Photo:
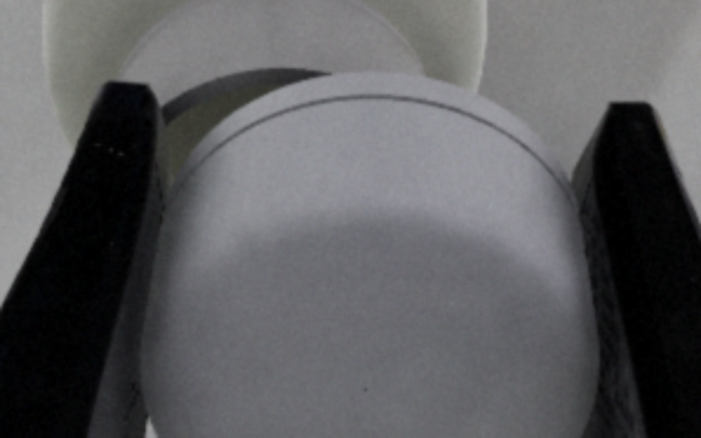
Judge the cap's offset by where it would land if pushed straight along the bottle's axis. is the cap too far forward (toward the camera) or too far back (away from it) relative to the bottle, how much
too far back, 0.7 mm
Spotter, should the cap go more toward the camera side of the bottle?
Yes
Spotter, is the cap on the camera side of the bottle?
No
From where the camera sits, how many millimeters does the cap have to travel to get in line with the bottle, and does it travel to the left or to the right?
8.6 mm, to the left
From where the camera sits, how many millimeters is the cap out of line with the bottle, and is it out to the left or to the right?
8.6 mm, to the right
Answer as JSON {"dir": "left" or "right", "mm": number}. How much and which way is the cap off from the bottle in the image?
{"dir": "right", "mm": 8.6}
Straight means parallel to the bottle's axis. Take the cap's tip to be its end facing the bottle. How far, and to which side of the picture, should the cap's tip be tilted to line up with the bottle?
5° to the left
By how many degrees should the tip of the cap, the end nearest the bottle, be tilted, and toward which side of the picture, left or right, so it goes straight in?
5° to the left
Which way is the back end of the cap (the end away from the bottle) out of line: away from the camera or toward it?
Away from the camera
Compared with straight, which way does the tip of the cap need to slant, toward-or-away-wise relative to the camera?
Away from the camera
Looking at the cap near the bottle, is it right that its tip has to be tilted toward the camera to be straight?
No
